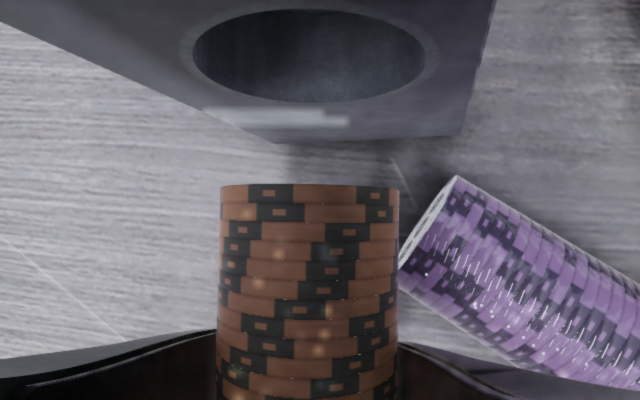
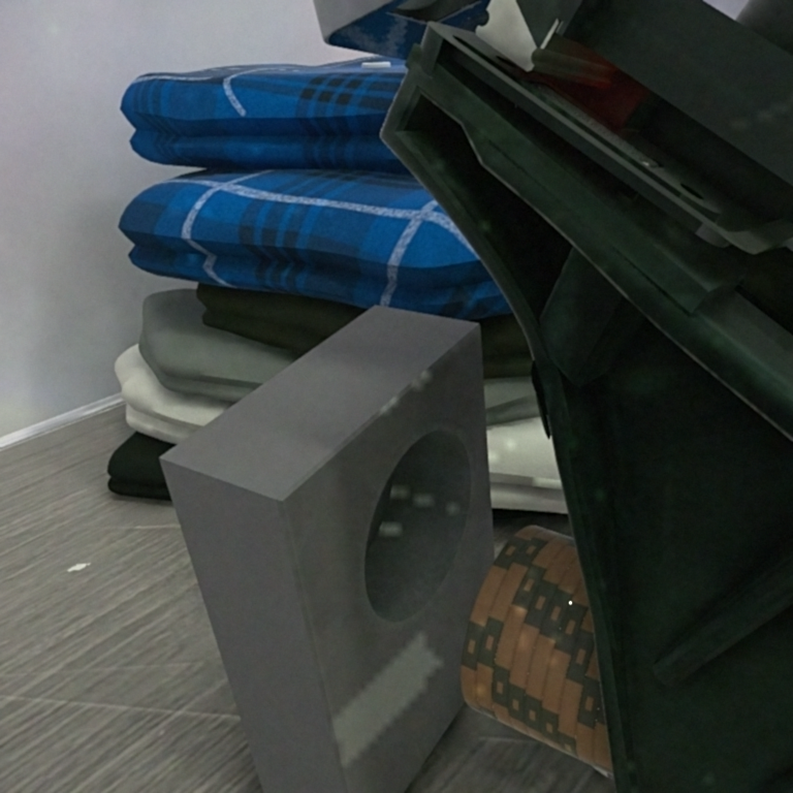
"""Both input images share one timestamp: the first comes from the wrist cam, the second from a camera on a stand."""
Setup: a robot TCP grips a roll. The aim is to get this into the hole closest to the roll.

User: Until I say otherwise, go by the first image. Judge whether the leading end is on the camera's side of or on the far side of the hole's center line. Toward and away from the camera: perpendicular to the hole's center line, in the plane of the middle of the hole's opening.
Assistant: far side
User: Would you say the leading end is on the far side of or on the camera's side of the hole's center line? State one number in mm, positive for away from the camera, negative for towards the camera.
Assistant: 13.6
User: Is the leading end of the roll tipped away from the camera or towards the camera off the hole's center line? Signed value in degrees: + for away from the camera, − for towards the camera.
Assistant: -1
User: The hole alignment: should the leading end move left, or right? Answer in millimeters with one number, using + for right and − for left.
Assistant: -0.4
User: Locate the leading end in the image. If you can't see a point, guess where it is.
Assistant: [310, 189]
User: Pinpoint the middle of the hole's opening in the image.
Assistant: [310, 69]
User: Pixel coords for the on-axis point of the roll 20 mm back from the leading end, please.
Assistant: [308, 279]
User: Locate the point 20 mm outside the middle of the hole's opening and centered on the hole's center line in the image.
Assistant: [308, 174]
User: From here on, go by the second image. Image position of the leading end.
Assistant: [507, 616]
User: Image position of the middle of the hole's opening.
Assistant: [422, 525]
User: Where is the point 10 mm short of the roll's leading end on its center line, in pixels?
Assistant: [552, 634]
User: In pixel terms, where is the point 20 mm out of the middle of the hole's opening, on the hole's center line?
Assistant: [505, 553]
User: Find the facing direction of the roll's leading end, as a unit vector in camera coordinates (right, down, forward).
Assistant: [-0.82, -0.22, 0.52]
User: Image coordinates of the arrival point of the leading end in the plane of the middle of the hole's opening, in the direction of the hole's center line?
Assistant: [418, 582]
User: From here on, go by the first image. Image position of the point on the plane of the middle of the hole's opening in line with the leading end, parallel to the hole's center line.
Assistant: [311, 92]
